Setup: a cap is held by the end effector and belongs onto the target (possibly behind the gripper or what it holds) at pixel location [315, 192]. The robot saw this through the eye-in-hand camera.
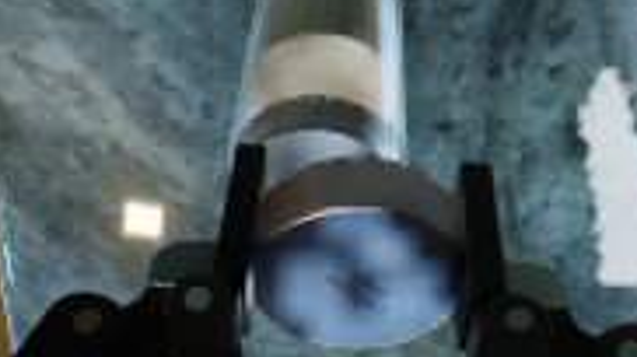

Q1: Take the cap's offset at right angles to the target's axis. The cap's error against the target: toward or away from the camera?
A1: Toward

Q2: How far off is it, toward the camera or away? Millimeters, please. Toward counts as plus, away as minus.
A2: +7 mm

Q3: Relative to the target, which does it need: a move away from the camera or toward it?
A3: away

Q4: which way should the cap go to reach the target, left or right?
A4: left
